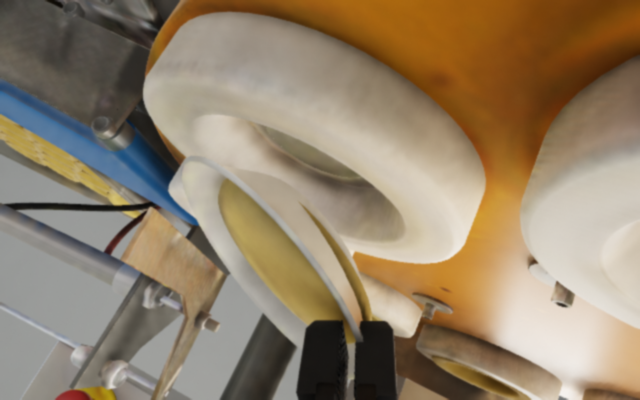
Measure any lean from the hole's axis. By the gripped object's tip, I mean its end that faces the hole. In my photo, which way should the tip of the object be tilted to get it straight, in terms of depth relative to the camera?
Toward the camera

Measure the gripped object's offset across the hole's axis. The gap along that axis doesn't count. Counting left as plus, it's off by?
-9.2 mm

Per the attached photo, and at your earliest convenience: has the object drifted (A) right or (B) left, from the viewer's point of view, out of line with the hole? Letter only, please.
A

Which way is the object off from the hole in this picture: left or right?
right

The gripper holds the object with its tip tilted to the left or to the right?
The tip is tilted to the right.

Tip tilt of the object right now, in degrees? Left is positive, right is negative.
-22°

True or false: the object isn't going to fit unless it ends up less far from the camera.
False

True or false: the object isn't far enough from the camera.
True
